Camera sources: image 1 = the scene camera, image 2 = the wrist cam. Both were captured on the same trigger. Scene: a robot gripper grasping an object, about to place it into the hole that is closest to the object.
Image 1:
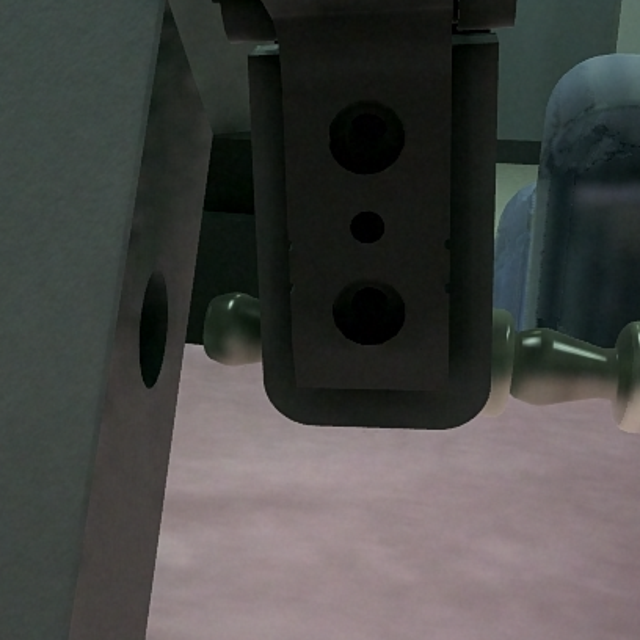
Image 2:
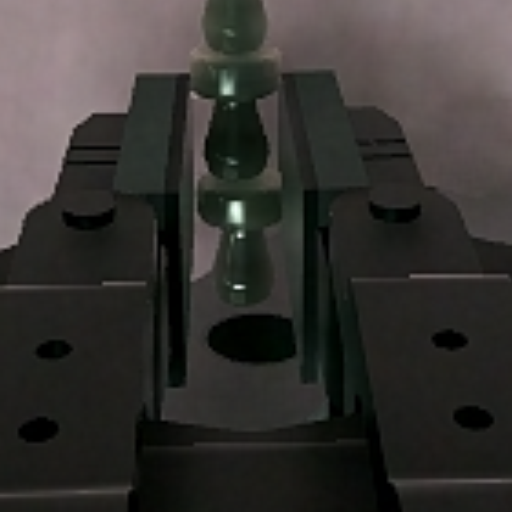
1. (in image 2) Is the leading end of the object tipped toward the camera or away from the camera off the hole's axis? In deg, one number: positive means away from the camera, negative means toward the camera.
-2
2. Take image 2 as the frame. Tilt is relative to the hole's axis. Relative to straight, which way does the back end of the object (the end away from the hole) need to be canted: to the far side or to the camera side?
Camera side
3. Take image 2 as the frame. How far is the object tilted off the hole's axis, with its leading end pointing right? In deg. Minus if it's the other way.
1
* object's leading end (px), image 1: [207, 326]
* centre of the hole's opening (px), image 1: [154, 328]
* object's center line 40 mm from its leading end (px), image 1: [587, 365]
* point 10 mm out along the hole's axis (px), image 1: [242, 335]
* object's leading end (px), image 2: [243, 297]
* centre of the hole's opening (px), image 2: [258, 337]
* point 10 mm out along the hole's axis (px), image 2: [258, 266]
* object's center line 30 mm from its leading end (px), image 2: [240, 70]
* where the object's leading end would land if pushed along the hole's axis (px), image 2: [243, 337]
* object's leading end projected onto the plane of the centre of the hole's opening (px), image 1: [158, 323]
